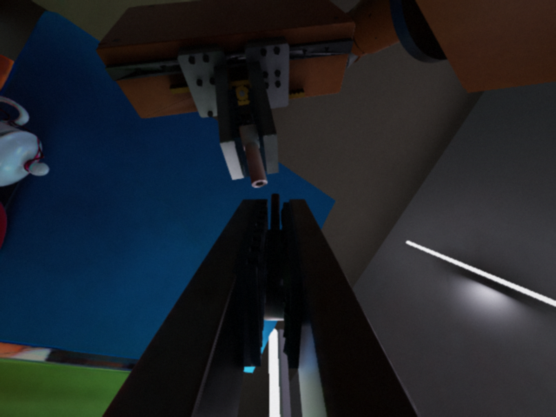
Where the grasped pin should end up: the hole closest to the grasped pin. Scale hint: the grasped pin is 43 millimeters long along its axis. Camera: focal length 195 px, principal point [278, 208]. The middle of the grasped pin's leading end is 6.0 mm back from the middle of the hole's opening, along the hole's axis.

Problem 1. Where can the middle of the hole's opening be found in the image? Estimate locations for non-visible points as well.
[259, 183]
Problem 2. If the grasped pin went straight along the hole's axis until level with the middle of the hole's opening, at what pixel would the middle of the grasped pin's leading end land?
[272, 181]
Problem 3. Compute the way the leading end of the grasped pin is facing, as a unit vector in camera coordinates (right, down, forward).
[0.00, -0.93, 0.37]
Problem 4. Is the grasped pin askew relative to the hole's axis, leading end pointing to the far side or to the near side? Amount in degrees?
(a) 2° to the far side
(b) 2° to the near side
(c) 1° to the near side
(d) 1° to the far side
a
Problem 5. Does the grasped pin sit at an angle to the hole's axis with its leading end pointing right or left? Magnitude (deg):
right, 11°
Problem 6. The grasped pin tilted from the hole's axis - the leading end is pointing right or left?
right
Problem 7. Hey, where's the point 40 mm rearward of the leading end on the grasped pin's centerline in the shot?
[274, 309]
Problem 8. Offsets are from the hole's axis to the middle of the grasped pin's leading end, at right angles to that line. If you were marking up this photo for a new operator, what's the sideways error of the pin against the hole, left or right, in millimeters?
Right, 5.3 mm
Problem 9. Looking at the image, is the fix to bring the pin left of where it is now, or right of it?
The fix is to bring it left.
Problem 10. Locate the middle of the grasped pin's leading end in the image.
[275, 194]
